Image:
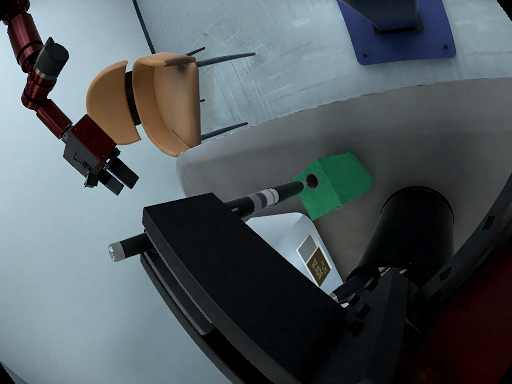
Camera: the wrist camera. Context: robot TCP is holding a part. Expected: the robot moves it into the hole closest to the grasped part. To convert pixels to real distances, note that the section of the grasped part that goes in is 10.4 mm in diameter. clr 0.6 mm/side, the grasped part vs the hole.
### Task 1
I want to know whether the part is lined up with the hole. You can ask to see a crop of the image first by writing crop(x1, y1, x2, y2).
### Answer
crop(260, 110, 360, 210)
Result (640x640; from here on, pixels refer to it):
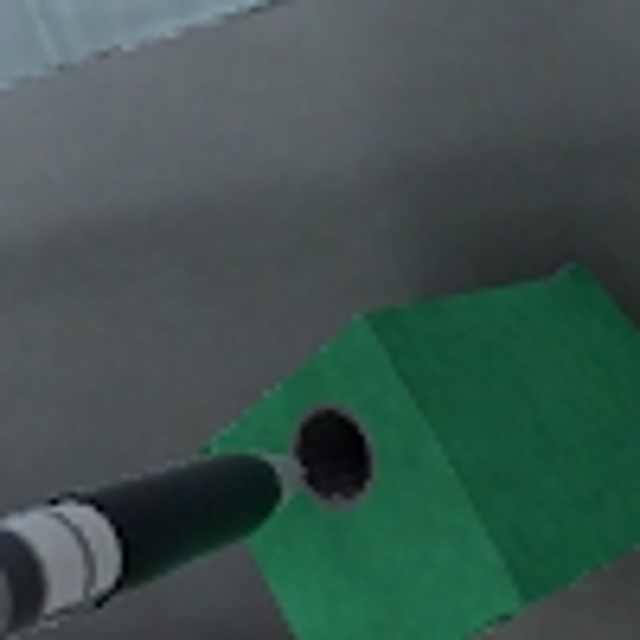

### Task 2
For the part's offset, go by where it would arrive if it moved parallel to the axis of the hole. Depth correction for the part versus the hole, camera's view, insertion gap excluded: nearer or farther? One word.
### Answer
nearer

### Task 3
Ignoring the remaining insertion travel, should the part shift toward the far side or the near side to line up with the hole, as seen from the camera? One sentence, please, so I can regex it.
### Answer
It should shift toward the near side.
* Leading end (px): [295, 471]
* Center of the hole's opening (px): [332, 456]
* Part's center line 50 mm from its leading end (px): [87, 549]

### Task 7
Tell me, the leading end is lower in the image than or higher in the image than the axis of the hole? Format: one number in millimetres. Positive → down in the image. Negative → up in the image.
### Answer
0.4

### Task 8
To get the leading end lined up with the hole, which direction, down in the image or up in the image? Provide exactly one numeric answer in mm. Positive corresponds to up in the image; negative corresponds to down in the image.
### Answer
0.4
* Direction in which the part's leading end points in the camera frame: [0.59, -0.18, 0.79]
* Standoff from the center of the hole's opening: 2.0 mm
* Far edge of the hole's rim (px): [299, 467]
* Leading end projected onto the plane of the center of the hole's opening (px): [305, 468]
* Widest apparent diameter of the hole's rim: 93 px
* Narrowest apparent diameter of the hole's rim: 70 px
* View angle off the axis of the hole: 39.9°

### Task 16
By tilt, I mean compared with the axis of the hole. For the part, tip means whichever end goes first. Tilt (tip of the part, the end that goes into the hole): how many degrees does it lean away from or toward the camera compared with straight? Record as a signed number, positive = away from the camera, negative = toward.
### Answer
17.1°

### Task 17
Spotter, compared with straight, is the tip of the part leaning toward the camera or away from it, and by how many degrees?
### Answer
Away from the camera, 17.1°
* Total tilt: 17.2°
